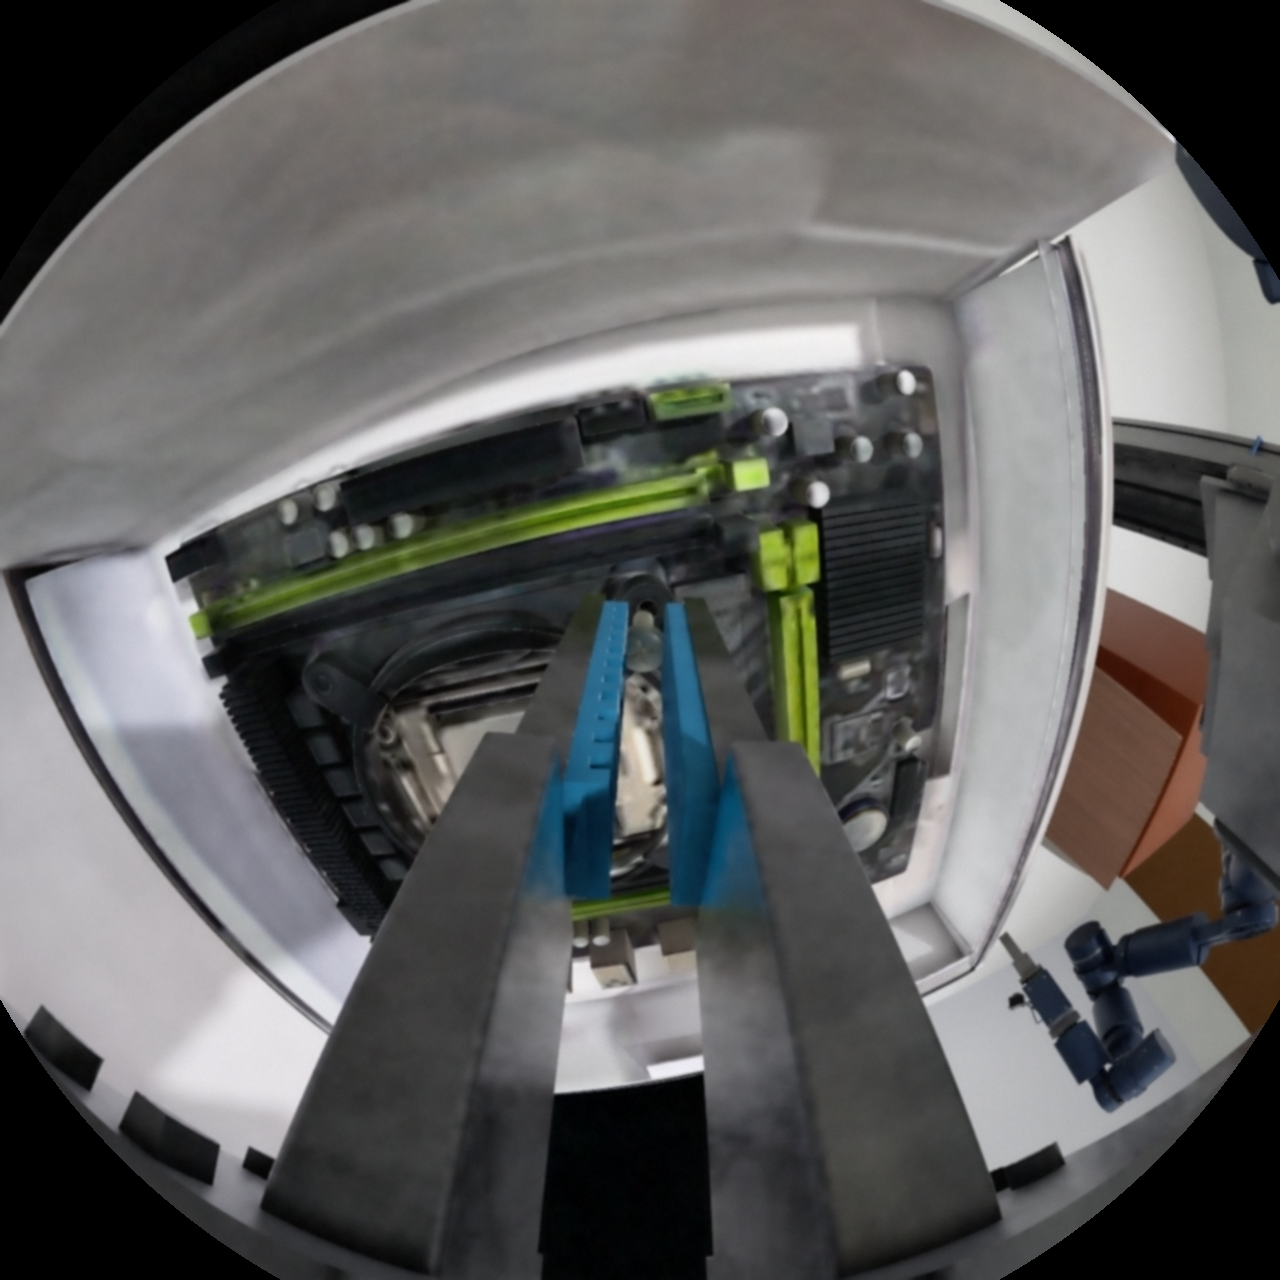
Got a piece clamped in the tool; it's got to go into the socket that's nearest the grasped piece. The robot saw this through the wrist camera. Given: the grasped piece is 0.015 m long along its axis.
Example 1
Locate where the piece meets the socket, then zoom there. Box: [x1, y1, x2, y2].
[590, 580, 690, 680]
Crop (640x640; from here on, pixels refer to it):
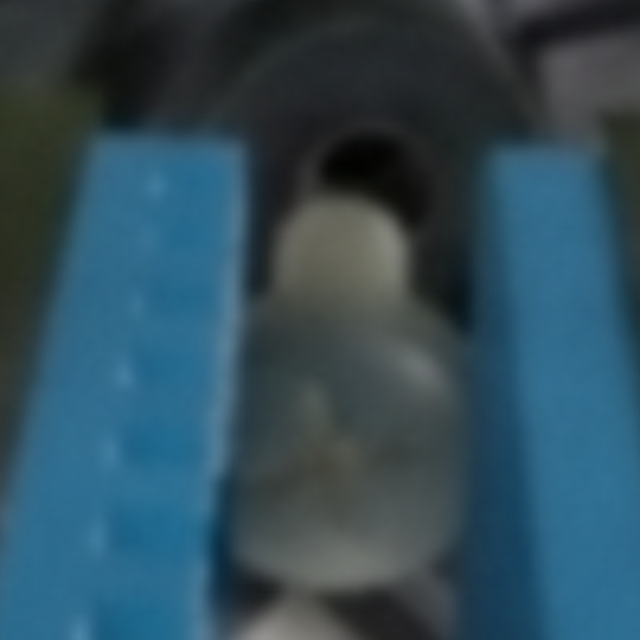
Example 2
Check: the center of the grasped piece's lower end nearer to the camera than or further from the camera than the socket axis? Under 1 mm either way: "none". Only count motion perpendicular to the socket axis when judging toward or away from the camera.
none
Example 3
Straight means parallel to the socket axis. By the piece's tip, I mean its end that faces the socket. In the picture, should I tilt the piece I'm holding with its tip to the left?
Yes
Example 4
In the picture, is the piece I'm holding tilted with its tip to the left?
No
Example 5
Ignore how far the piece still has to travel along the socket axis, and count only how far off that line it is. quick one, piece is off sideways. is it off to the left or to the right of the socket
to the left
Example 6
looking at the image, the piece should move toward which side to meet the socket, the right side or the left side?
the right side
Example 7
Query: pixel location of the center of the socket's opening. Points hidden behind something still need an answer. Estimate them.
(371, 190)
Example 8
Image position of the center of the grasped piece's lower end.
(340, 252)
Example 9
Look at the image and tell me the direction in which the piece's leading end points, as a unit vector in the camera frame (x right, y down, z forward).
[0.02, -0.41, 0.91]
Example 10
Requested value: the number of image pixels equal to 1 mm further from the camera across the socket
28.9
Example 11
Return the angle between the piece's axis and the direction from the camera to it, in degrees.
22°
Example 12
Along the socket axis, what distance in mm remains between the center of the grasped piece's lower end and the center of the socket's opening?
5.8 mm
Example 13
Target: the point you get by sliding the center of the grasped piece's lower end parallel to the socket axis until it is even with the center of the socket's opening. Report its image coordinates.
(321, 191)
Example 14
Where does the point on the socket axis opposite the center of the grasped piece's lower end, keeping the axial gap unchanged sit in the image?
(393, 250)
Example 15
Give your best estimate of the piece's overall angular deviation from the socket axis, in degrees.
7°
